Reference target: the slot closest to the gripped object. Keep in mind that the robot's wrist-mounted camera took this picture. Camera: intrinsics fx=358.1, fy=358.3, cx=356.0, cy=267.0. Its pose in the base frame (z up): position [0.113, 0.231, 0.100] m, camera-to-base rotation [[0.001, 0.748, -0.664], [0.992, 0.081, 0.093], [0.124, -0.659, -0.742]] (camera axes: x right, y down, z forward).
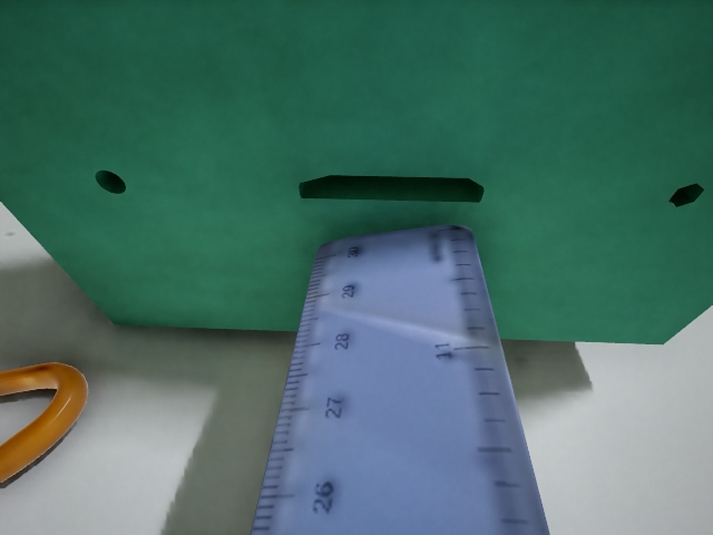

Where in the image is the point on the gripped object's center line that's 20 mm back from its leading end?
(387, 311)
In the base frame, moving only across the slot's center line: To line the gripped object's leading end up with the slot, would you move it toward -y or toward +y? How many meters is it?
0.001 m -y
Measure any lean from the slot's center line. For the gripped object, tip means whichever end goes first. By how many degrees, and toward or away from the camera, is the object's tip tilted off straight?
4 degrees, away from the camera.
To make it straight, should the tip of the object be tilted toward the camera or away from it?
The tip should be tilted 4° toward the camera.
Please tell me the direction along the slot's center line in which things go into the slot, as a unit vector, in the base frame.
[-1.00, 0.05, 0.00]
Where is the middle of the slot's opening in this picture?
(390, 188)
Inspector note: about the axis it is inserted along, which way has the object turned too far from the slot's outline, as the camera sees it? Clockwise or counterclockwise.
counterclockwise
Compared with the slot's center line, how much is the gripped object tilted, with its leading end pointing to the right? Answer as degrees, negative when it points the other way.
1
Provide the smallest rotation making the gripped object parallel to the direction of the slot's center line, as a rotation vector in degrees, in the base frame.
[0, 4, 2]
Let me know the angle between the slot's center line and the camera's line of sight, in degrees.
36
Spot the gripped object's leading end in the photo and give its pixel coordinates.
(388, 233)
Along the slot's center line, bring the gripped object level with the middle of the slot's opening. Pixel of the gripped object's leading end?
(388, 226)
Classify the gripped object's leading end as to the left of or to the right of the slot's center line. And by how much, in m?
0.001 m left
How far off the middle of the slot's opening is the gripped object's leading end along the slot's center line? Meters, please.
0.002 m
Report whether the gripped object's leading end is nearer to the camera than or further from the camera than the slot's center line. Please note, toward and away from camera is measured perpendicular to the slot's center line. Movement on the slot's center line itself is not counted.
further
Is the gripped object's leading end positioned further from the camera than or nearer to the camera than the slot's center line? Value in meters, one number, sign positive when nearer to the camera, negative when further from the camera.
-0.009
